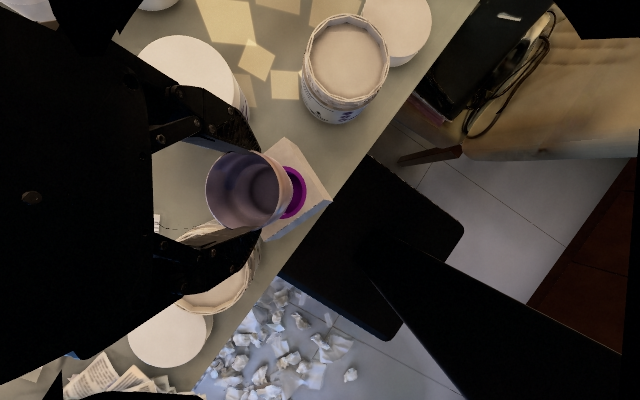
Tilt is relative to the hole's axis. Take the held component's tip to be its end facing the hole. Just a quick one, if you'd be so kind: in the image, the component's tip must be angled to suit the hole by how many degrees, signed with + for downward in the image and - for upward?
+4.7°
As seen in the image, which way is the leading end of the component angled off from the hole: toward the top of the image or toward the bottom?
top
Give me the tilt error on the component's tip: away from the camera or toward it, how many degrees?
Away from the camera, 6.8°
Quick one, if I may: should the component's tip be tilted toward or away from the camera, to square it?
Toward
